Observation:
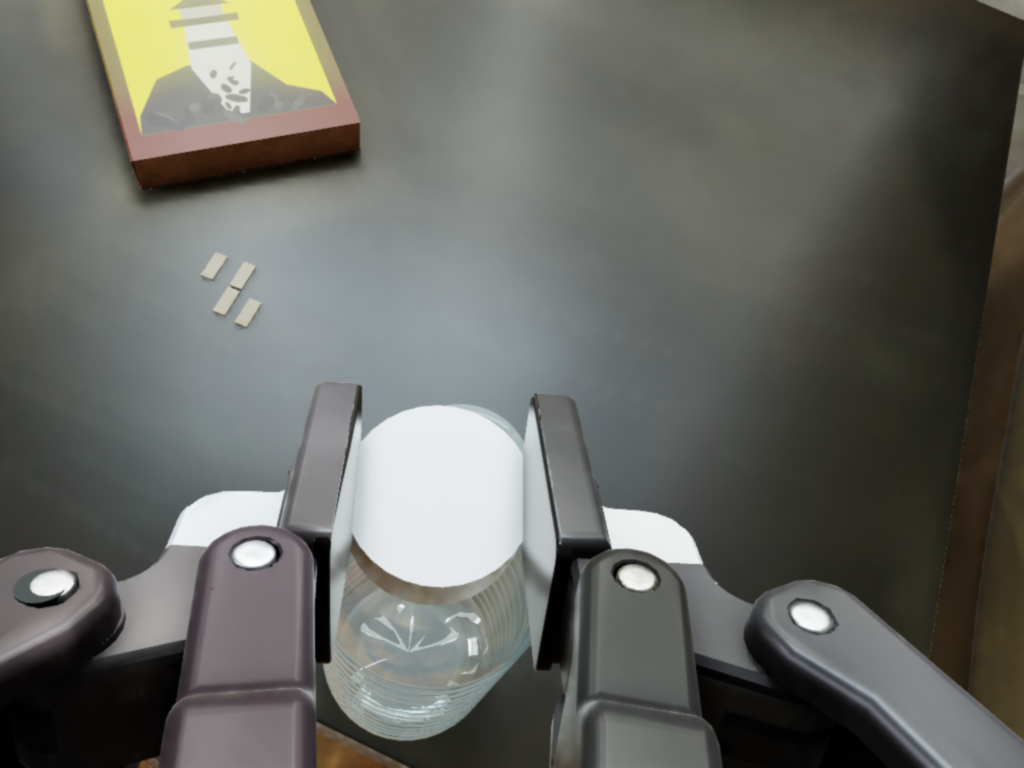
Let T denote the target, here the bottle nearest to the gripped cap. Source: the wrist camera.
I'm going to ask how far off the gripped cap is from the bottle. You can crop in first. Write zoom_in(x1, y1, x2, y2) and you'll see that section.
zoom_in(170, 280, 640, 750)
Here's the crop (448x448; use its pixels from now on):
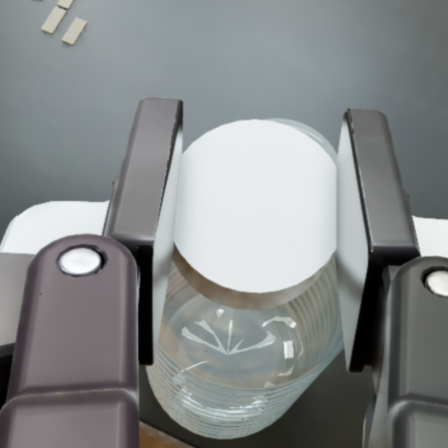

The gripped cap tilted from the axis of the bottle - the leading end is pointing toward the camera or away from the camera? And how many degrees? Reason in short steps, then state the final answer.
If it were straight, the gripped cap would be seen about 19° from end-on
It's seen about 19° from end-on
Its back end leans 19 - 19 = 0°
Answer: 0°

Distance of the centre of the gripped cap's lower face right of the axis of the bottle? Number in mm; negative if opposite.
-2.7

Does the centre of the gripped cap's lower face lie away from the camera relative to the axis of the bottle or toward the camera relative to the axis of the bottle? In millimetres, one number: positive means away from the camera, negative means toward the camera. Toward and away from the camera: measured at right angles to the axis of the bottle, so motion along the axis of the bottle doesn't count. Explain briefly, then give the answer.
Leading end at (251, 225), bottle at (279, 177)
Gap along the axis ≈ 7.8 mm
Pushed straight on, it lands at (248, 238)
Its miss has a component of 67.4 px toward the camera
Scale that way ≈ 5.05 px/mm
Offset = 67.4 / 5.05 = 13.3 mm
Answer: -13.3

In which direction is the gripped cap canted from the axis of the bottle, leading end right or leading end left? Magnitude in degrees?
0°
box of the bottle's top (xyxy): [213, 117, 344, 240]
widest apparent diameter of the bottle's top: 132 px
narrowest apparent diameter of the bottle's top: 122 px
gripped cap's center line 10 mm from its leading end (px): (256, 206)
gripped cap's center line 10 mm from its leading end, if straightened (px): (256, 205)
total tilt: 1°
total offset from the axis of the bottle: 13.6 mm
